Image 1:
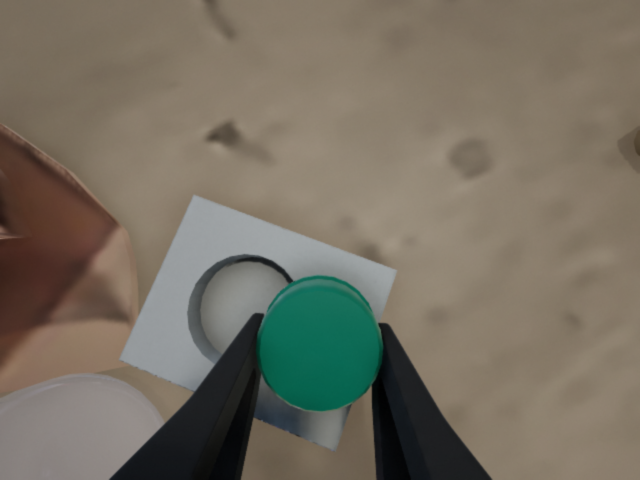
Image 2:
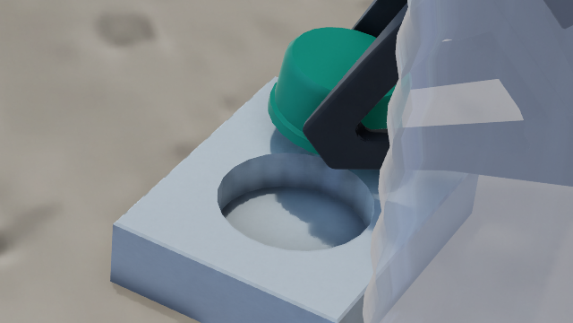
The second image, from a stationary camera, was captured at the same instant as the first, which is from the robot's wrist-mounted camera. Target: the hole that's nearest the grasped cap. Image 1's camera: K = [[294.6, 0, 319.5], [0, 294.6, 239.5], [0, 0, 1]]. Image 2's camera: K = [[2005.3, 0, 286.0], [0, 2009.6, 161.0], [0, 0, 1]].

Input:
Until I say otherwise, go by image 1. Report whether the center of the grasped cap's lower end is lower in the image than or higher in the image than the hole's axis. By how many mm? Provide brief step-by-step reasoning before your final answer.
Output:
Leading end at [319, 330], hole at [244, 311]
Gap along the axis ≈ 8.4 mm
Pushed straight in, it lands at [320, 326]
Its miss has a component of 15.6 px toward the bottom of the picture
Scale that way ≈ 2.84 px/mm
Offset = 15.6 / 2.84 = 5.5 mm
So: Lower, 5.5 mm
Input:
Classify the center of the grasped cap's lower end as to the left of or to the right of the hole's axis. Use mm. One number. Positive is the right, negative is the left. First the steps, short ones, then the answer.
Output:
Leading end at [319, 330], hole at [244, 311]
Gap along the axis ≈ 8.4 mm
Pushed straight in, it lands at [320, 326]
Its miss has a component of 76.3 px to the right
Scale that way ≈ 2.75 px/mm
Offset = 76.3 / 2.75 = 27.7 mm
So: 27.7
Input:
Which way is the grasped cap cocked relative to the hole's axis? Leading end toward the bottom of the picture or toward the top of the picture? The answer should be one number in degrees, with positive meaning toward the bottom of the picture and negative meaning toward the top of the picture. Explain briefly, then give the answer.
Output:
Leading end at [319, 330]
10 mm back along its center line: [319, 340]
If it were straight, that would be at [319, 335]
The difference has a component of 4.5 px toward the bottom of the picture
At about 3.48 px/mm, that's 4.5 / 3.48 = 1.3 mm
Its rear end leans asin(1.3 / 10) = 7° that way, so its leading end points toward the top of the picture
So: -7
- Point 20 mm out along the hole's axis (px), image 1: [225, 317]
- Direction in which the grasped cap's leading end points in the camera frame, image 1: [0.00, 0.02, 1.00]
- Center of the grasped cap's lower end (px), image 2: [334, 118]
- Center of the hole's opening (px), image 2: [295, 200]
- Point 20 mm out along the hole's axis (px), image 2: [302, 139]
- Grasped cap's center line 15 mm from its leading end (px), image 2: [347, 73]
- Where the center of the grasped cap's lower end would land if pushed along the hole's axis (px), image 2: [330, 143]
